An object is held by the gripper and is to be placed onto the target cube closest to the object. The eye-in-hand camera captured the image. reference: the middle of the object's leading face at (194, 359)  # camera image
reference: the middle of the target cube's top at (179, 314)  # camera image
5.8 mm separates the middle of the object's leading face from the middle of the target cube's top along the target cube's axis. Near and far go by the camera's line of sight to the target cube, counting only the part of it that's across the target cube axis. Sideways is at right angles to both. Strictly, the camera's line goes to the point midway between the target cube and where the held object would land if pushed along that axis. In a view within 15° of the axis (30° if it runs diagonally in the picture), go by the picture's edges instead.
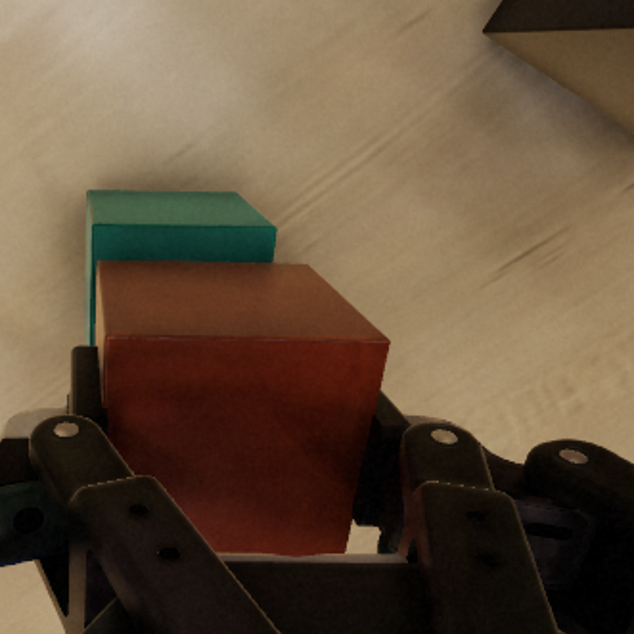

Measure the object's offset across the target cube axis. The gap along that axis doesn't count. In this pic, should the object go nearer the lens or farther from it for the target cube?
Nearer
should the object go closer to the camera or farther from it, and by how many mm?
closer to the camera, 10.3 mm
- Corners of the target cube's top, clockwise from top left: (92, 223), (280, 226), (257, 396), (88, 394)
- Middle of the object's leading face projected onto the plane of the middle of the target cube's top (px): (191, 350)
